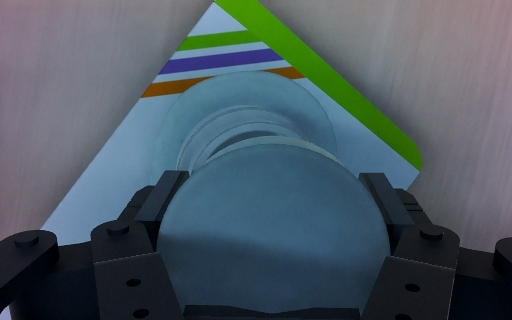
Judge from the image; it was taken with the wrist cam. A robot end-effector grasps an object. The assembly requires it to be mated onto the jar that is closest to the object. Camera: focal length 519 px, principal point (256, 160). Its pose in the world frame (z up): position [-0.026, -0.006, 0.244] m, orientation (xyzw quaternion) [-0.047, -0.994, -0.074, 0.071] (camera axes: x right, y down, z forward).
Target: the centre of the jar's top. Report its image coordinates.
(258, 191)

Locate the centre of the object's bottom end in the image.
(272, 234)

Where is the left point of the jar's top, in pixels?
(187, 193)

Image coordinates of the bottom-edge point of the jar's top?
(258, 259)

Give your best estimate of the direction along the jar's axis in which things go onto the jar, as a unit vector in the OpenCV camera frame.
[-0.15, -0.14, 0.98]

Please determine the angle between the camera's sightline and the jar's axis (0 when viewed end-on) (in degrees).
15

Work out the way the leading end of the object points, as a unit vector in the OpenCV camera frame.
[0.04, -0.12, 0.99]

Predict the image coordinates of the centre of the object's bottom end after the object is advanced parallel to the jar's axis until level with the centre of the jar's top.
(258, 212)

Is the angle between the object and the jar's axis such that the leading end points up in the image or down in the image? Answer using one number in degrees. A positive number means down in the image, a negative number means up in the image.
1

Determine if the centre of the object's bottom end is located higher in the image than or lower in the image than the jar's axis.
Lower

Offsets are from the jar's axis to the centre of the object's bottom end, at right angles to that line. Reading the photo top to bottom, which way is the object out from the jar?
Toward the bottom

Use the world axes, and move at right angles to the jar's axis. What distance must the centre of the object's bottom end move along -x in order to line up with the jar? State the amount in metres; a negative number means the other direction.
0.001

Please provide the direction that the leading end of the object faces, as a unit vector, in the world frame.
[-0.18, 0.03, -0.98]

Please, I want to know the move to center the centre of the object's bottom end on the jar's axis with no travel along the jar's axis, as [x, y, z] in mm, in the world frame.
[-0.6, -6.7, 0.0]

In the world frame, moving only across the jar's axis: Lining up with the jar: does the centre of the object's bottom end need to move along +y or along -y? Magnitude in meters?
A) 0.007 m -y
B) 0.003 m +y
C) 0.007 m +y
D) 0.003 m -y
A

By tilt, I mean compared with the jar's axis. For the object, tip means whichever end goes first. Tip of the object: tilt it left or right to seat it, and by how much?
Left by 11°

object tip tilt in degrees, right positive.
11

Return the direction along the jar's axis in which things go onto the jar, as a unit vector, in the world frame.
[0.00, 0.00, -1.00]
